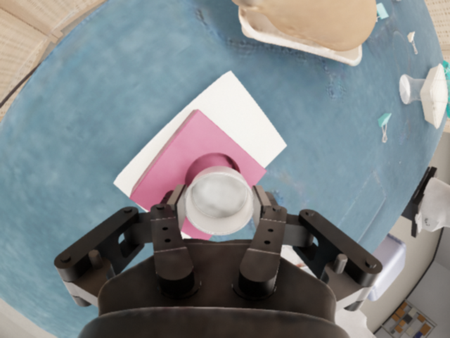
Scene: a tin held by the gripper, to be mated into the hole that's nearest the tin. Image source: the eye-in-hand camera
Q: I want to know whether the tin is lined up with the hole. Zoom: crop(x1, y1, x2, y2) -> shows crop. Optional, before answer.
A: crop(150, 130, 270, 250)
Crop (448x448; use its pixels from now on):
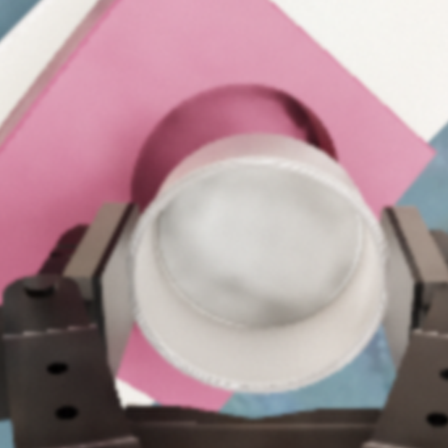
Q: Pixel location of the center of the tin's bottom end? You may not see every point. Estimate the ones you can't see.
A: [258, 236]
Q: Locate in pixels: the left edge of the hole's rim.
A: [130, 200]
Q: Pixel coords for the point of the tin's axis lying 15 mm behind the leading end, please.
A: [258, 269]
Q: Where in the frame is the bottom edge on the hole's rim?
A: [240, 288]
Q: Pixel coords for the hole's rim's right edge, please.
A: [339, 180]
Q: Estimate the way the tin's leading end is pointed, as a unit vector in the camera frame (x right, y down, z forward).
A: [-0.02, -0.32, 0.95]
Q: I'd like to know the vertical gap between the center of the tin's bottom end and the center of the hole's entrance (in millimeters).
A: 15.0
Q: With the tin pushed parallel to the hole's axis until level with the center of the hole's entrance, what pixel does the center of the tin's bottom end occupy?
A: [241, 212]
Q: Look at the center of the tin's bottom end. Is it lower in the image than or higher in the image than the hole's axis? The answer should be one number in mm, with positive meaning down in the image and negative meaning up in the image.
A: 5.4
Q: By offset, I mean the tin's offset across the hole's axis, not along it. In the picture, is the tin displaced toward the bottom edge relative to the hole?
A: Yes
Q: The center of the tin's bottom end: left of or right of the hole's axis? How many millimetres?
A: 0.7 mm right
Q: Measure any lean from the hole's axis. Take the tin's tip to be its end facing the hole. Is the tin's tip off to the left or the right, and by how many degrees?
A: The right, 15.7°
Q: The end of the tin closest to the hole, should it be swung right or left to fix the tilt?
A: It should be swung left.
